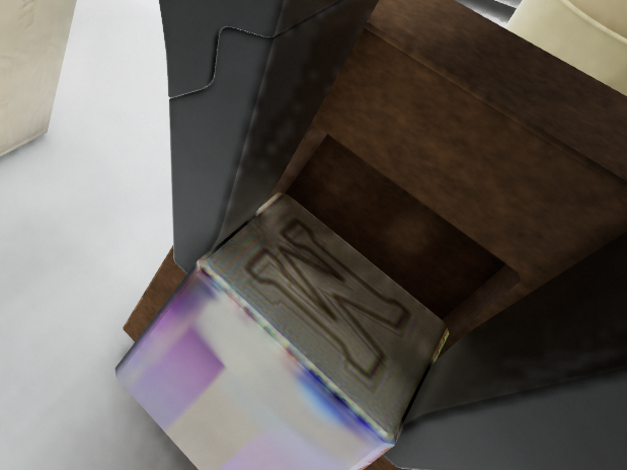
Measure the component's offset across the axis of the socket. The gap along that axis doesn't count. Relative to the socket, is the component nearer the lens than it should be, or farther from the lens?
Farther

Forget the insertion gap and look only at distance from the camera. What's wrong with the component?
Too far from the camera.

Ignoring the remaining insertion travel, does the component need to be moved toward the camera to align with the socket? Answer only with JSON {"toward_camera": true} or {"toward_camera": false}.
{"toward_camera": true}

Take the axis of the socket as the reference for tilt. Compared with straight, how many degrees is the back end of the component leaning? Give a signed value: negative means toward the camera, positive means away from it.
-10°

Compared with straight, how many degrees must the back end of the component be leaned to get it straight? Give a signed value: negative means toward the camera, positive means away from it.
+10°

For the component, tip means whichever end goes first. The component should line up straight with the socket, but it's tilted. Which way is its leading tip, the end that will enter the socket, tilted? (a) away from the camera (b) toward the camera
a
